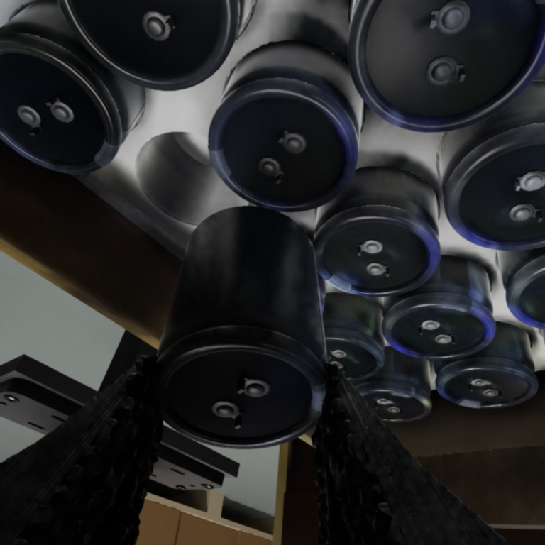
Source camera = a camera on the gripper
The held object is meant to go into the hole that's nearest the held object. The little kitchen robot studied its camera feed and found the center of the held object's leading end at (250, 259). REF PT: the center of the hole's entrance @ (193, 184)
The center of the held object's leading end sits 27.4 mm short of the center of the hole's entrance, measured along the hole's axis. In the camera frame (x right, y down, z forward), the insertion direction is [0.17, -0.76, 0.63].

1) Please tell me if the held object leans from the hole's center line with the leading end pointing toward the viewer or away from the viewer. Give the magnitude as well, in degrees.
away, 15 deg
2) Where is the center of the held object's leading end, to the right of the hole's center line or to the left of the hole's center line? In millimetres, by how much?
right, 24.9 mm
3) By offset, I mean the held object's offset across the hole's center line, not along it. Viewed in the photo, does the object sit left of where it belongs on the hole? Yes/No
No
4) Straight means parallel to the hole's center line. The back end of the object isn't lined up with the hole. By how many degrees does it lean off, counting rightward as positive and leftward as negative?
+5°
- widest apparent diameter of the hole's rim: 121 px
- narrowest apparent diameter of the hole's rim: 85 px
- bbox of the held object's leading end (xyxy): [186, 203, 315, 307]
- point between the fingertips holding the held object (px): (241, 383)
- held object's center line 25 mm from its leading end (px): (246, 319)
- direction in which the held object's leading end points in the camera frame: [0.01, -0.62, 0.78]
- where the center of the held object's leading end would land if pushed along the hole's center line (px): (267, 199)
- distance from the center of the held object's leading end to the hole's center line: 25.4 mm
